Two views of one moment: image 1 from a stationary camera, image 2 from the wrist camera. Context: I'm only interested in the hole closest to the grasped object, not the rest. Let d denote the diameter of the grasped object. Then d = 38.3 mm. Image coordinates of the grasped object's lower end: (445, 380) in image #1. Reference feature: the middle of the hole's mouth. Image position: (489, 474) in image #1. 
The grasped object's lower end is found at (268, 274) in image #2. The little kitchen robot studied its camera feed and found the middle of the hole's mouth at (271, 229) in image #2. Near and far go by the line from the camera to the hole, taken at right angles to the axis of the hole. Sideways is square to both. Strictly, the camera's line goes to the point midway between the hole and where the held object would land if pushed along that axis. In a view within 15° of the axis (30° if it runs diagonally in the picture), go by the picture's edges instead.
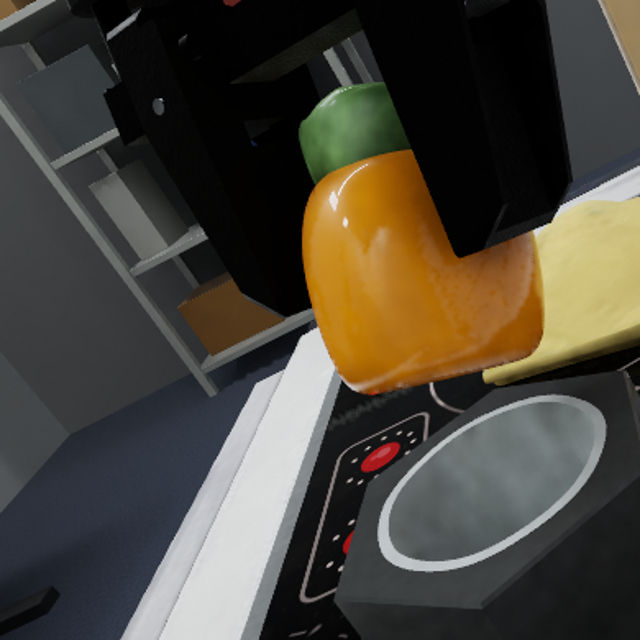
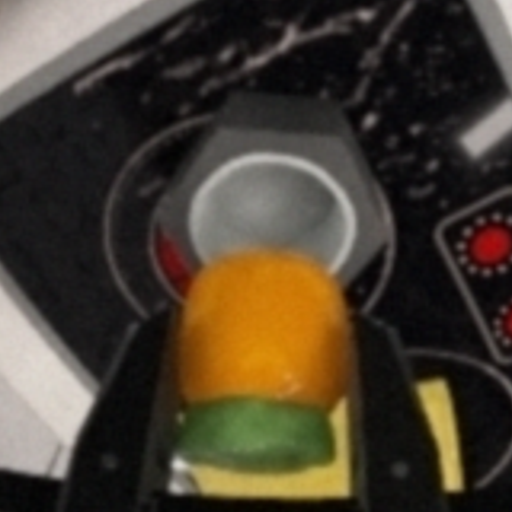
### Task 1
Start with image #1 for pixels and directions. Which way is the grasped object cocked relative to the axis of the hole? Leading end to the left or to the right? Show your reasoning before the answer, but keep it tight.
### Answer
Leading end at (445, 380)
30 mm back along its center line: (412, 203)
If it were straight, that would be at (349, 223)
The difference has a component of 66.9 px to the right
At about 6.31 px/mm, that's 66.9 / 6.31 = 10.6 mm
Its rear end leans asin(10.6 / 30) = 21° that way, so its leading end points to the left
=> Left

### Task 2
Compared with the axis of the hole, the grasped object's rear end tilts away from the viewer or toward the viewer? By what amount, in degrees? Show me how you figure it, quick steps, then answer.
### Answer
If it were straight, the grasped object would be seen about 68° from end-on
It's seen about 91° from end-on
Its rear end leans 91 - 68 = 23° away from the viewer, so its leading end points toward the viewer
=> Away, 23°

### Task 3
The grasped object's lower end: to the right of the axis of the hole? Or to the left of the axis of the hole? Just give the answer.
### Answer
Right

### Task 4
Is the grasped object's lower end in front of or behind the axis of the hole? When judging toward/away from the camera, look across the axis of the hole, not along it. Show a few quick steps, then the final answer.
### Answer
Image #1: leading end at (445, 380), hole at (489, 474)
Image #2: leading end at (268, 274), hole at (271, 229)
Let g be the gap along the axis, d the offset away from image #1's camera, and s the offset to the right in image #1
s ≈ 2.0 mm
In image #1 it looks 16.8 mm out along the axis: 0.88 g + 0.48 d = 16.8
In image #2 it looks 0.4 mm across the axis (right is positive): 0.76 d - 0.65 s = 0.4
Solving: g = 17.9 mm, d = 2.2 mm
=> Behind
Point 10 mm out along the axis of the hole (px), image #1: (460, 428)
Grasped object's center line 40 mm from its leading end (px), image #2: (258, 436)
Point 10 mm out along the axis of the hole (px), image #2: (269, 248)
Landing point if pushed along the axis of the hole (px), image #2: (272, 238)
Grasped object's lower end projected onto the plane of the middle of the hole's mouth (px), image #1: (495, 463)
